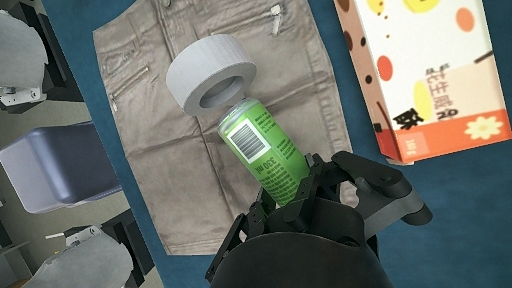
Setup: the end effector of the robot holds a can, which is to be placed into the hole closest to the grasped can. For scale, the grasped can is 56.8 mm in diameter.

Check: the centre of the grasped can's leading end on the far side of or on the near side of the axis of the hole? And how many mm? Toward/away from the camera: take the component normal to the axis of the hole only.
Hard to tell from this view: probably between 13 mm to the near side and 0 mm. A closer look or another angle would help.
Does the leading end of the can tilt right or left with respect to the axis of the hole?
left
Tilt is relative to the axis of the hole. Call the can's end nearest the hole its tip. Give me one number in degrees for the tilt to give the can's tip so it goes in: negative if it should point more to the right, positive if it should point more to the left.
-7°
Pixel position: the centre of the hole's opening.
[222, 93]
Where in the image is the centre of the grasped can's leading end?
[234, 111]
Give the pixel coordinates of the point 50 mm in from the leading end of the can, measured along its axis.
[263, 146]
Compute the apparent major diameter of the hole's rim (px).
52 px
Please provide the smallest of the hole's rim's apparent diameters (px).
20 px
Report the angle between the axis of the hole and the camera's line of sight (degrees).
70°
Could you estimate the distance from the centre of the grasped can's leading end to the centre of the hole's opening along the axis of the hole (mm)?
26 mm
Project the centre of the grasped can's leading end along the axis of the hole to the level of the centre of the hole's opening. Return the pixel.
[220, 91]
